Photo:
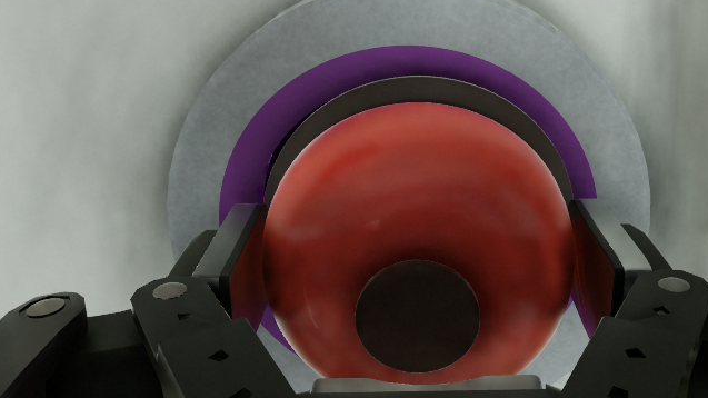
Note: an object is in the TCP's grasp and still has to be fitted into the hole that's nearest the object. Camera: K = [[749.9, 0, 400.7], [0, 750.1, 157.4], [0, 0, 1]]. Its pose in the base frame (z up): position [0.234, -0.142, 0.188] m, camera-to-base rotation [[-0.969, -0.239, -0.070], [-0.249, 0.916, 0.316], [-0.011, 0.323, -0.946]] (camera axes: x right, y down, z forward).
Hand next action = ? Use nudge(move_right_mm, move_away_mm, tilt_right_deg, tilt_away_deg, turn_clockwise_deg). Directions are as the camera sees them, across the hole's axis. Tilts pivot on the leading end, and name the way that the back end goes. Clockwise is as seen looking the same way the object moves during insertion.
nudge(-2.5, 3.4, 0, 0, 0)

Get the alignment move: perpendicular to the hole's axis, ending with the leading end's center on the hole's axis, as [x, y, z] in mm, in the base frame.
[1.6, 4.0, 0.0]

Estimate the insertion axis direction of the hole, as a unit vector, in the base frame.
[0.00, 0.00, -1.00]

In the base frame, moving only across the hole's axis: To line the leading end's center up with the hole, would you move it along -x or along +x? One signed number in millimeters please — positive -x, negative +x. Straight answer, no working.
-2

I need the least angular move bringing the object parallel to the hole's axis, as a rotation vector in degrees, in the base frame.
[0, 0, 0]

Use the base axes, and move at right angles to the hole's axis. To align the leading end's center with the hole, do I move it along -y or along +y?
+y

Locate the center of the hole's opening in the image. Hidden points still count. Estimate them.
(407, 229)

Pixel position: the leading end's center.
(418, 221)

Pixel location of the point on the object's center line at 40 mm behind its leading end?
(422, 309)

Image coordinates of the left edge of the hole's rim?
(254, 230)

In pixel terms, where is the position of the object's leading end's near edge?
(417, 70)

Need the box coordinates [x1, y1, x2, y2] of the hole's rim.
[254, 81, 561, 360]

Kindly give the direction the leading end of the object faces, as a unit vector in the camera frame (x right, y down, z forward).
[0.00, -0.32, 0.95]

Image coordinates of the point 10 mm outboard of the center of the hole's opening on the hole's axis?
(407, 247)

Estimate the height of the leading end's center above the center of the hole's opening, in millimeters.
3 mm

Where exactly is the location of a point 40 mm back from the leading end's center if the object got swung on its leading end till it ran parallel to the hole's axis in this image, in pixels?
(420, 309)

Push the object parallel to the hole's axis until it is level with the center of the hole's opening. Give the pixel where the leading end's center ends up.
(418, 215)
